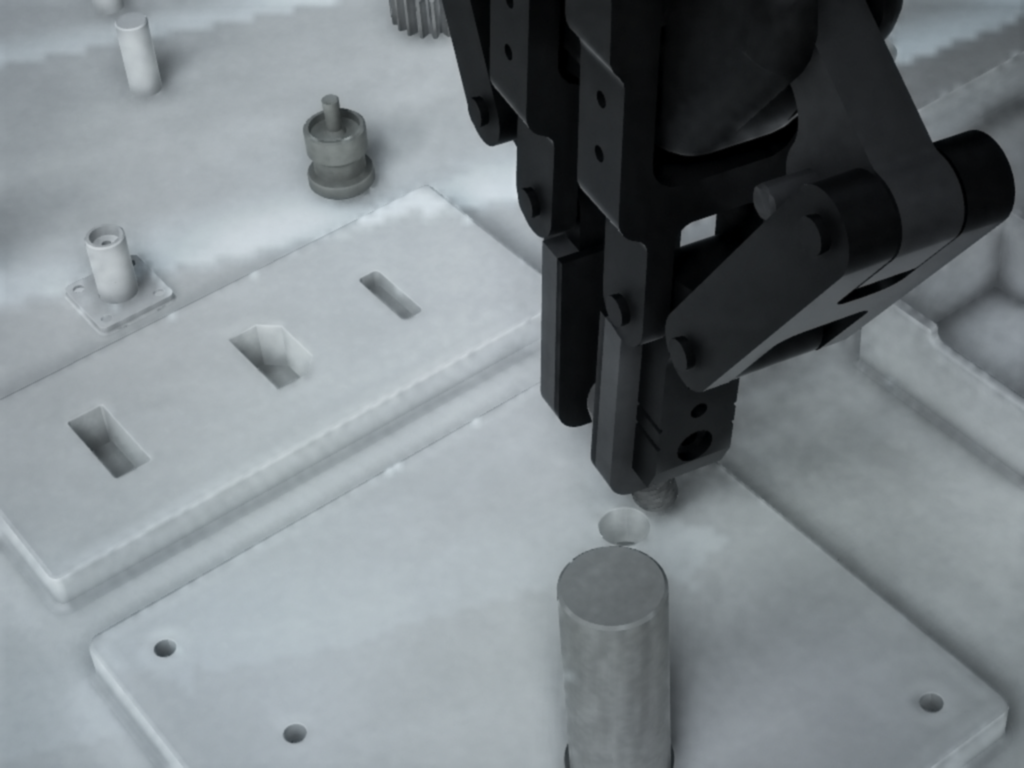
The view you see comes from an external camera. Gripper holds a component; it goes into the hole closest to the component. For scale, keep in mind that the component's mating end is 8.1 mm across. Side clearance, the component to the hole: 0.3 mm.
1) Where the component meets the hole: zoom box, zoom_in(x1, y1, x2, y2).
zoom_in(560, 430, 740, 610)
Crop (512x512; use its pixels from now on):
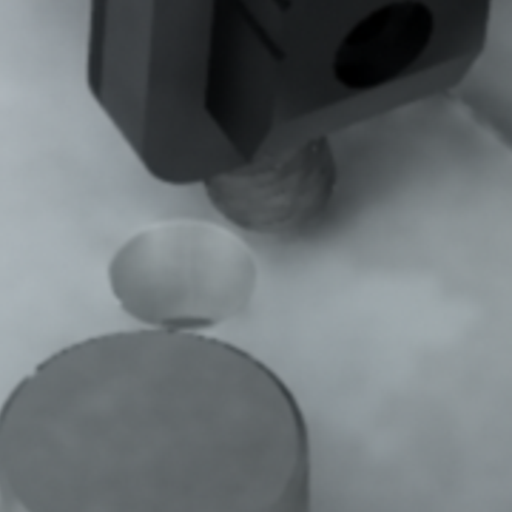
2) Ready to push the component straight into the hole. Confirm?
No. Tilt the component's top 10° to the right and 7° further from the camera, pivoting on its bottom. Shift the component 5.7 mm to the left and 5.6 mm nearer to the camera. Then slide it straight in.
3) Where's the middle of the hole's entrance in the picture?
(183, 273)
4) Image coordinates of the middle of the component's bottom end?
(272, 180)
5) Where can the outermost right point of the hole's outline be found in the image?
(255, 271)
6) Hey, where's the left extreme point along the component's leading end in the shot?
(207, 189)
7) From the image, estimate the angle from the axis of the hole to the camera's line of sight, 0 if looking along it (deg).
42
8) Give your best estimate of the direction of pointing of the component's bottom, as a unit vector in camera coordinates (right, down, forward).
[0.24, 0.62, 0.75]
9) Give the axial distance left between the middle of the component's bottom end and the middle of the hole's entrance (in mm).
2.2
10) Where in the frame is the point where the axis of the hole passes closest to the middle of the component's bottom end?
(182, 248)
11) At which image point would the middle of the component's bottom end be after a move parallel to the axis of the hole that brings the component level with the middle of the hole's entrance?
(272, 205)
